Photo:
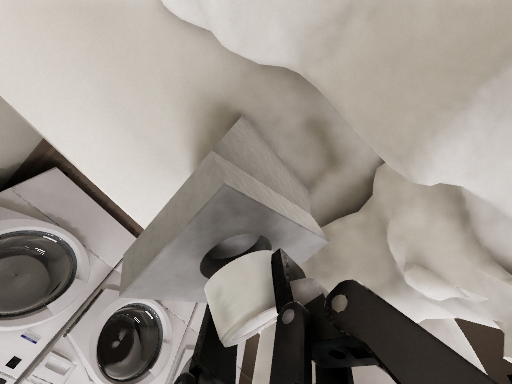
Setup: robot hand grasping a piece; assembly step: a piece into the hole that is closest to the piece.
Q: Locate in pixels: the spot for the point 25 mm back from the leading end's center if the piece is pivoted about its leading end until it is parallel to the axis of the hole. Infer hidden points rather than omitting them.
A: [258, 317]
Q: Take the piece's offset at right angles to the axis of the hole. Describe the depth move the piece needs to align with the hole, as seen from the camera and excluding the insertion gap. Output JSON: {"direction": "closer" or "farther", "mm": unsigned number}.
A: {"direction": "farther", "mm": 2.0}
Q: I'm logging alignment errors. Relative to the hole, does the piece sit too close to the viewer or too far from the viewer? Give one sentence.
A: It sits too close to the viewer.
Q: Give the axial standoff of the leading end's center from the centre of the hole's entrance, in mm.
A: 10.3 mm
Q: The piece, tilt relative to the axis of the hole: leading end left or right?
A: left
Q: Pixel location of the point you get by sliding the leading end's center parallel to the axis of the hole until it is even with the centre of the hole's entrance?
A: [238, 257]
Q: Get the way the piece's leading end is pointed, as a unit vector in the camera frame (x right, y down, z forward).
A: [-0.42, -0.69, 0.59]
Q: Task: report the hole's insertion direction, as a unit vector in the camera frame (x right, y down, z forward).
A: [-0.34, -0.62, 0.70]
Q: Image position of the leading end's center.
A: [243, 272]
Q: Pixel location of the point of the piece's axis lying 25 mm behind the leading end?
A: [262, 317]
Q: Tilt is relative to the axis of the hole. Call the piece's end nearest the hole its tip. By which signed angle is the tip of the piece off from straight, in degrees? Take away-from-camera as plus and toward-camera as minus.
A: -8°
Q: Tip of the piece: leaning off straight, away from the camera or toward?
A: Toward
